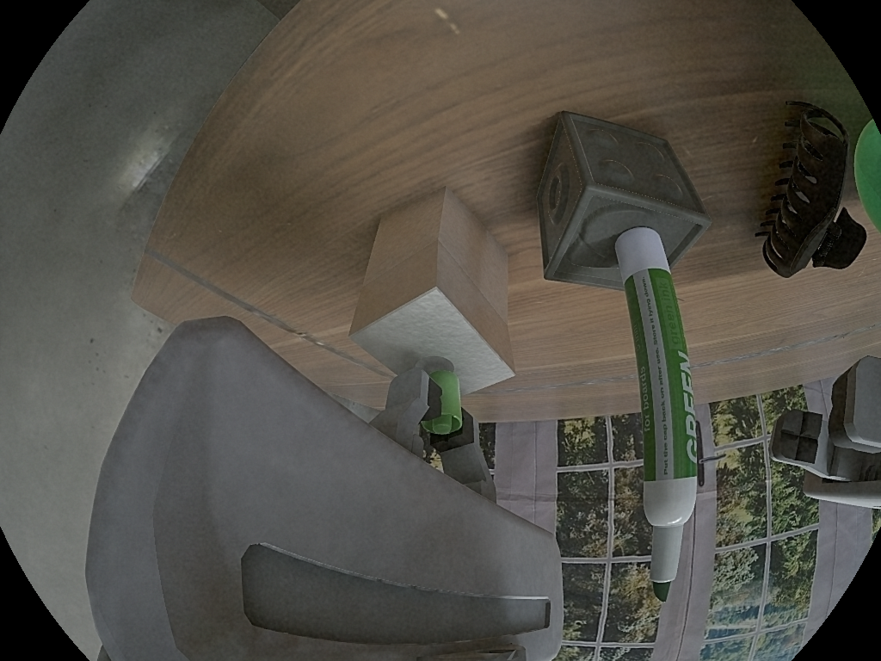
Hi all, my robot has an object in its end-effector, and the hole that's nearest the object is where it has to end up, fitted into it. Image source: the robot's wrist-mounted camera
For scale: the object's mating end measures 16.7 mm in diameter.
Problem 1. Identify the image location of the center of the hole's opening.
x=434, y=368

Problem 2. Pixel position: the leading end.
x=442, y=380

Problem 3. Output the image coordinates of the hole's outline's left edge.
x=415, y=367

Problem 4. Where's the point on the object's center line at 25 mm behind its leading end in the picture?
x=441, y=425

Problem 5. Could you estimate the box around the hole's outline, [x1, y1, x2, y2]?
[415, 356, 454, 379]

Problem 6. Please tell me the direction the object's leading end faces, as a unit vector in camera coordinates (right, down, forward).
[0.01, -0.67, 0.74]

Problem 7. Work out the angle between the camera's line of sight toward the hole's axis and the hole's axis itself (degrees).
52.5°

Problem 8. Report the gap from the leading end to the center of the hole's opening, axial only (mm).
4 mm

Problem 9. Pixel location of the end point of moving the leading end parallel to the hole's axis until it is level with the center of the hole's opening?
x=442, y=374

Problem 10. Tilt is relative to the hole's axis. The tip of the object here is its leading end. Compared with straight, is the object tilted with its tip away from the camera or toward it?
It's tilted with its tip away from the camera.

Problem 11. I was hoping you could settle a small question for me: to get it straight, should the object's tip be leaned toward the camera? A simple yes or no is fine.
Yes

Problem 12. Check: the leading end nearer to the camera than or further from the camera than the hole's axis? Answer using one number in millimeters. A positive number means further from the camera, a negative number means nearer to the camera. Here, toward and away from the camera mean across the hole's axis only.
+4

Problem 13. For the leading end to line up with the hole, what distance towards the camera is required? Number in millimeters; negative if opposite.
+4

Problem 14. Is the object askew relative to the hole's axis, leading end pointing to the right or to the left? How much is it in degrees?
Left, 0.1°
